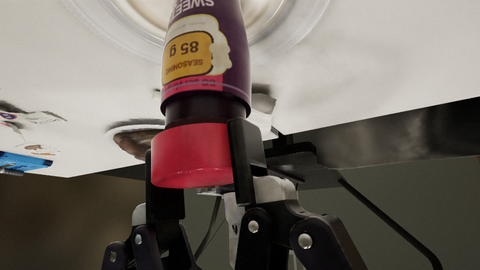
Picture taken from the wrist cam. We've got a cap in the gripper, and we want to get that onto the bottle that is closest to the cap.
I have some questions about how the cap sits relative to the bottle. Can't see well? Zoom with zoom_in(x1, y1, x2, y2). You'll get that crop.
zoom_in(100, 80, 290, 270)
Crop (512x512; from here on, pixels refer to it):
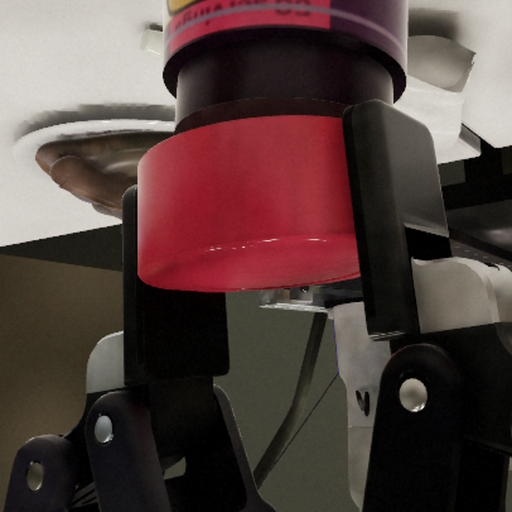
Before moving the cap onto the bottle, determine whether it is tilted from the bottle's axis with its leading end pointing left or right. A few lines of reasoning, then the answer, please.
Leading end at (275, 164)
20 mm back along its center line: (282, 268)
If it were straight, that would be at (272, 269)
The difference has a component of 9.5 px right
At about 5.55 px/mm, that's 9.5 / 5.55 = 1.7 mm
Its rear end leans asin(1.7 / 20) = 5° that way, so its leading end points left
Answer: Left
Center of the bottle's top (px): (286, 141)
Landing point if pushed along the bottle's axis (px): (275, 141)
